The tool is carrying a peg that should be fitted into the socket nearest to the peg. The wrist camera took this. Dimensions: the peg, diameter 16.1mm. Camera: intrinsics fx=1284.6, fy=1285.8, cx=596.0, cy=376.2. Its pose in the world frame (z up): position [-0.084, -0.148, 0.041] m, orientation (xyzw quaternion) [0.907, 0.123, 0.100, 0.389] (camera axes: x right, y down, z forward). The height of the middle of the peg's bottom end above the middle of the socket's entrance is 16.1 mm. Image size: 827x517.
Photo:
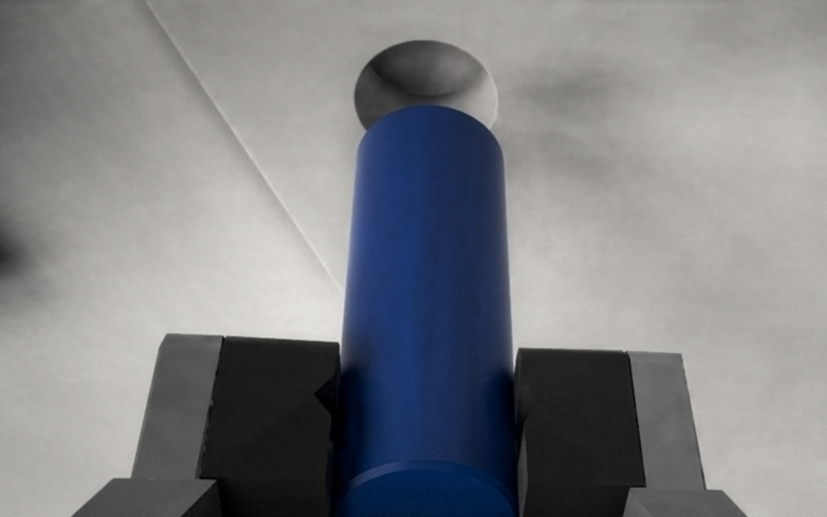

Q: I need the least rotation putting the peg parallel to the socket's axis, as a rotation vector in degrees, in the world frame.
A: [0, 0, 0]

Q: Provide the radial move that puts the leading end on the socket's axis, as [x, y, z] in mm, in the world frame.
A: [0.2, -3.3, 0.0]

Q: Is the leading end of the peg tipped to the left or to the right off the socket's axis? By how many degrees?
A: Right, 0.5°

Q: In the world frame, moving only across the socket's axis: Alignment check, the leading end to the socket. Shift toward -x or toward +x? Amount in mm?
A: +x, 0.2 mm

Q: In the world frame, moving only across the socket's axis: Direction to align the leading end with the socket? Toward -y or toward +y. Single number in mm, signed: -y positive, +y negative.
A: +3.3

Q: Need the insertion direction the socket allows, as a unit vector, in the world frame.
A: [0.00, 0.00, -1.00]

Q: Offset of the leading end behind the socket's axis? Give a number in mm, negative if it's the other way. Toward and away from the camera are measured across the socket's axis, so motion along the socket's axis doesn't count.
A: -3.3

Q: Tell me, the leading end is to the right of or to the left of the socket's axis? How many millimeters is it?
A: Right, 0.5 mm
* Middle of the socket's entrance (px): (426, 102)
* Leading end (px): (430, 163)
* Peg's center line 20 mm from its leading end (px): (428, 288)
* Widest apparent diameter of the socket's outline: 141 px
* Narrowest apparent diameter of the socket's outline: 116 px
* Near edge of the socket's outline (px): (426, 40)
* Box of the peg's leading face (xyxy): [356, 102, 504, 220]
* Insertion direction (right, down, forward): [-0.09, -0.73, 0.68]
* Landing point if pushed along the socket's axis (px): (430, 79)
